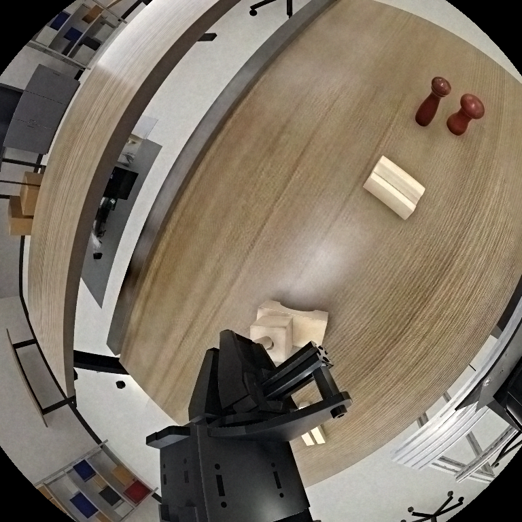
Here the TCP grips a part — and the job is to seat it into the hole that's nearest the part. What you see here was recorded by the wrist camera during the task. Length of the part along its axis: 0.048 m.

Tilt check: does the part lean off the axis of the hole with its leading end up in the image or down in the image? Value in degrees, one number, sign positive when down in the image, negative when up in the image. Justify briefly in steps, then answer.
Leading end at [266, 341]
10 mm back along its center line: [260, 344]
If it were straight, that would be at [262, 347]
The difference has a component of 2.3 px up in the image
At about 1.24 px/mm, that's 2.3 / 1.24 = 1.9 mm
Its rear end leans asin(1.9 / 10) = 11° that way, so its leading end points down in the image
=> 11

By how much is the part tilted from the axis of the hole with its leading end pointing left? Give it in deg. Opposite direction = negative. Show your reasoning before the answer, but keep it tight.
Leading end at [266, 341]
10 mm back along its center line: [260, 344]
If it were straight, that would be at [262, 347]
The difference has a component of 1.9 px left
At about 1.35 px/mm, that's 1.9 / 1.35 = 1.4 mm
Its rear end leans asin(1.4 / 10) = 8° that way, so its leading end points right
=> -8

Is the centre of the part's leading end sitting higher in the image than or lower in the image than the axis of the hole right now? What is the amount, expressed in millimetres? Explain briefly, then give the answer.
Leading end at [266, 341], hole at [267, 344]
Gap along the axis ≈ 5.6 mm
Pushed straight in, it lands at [268, 339]
Its miss has a component of 5.7 px up in the image
Scale that way ≈ 1.15 px/mm
Offset = 5.7 / 1.15 = 5.0 mm
=> Higher, 5.0 mm

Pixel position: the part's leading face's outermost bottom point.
[266, 347]

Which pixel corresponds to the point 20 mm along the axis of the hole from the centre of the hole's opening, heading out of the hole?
[259, 355]

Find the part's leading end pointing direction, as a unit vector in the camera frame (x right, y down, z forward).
[0.45, 0.14, 0.88]
